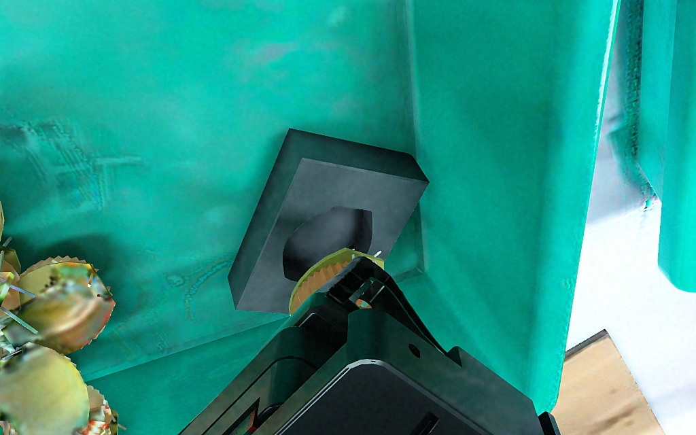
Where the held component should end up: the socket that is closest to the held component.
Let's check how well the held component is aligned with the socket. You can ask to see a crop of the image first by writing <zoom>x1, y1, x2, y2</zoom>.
<zoom>200, 160, 410, 370</zoom>
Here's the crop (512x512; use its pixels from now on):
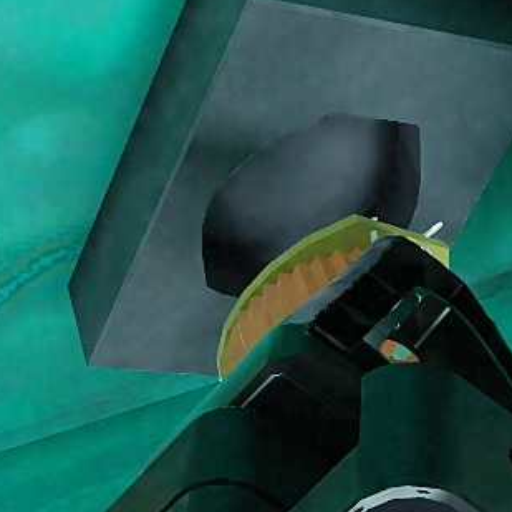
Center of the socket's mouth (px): [312, 214]
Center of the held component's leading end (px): [331, 311]
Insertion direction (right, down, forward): [-0.30, -0.63, 0.72]
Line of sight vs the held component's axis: 49°
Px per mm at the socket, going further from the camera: 5.0
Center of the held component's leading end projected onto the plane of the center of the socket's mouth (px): [293, 218]
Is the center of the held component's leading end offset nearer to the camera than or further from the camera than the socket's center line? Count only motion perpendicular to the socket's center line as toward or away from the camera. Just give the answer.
Nearer
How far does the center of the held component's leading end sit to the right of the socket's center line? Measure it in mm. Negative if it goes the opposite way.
-2.5
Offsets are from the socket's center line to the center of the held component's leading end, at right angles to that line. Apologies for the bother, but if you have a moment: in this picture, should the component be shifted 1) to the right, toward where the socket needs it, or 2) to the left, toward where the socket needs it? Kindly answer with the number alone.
1
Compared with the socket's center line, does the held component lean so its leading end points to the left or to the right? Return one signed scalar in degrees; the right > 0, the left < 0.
0
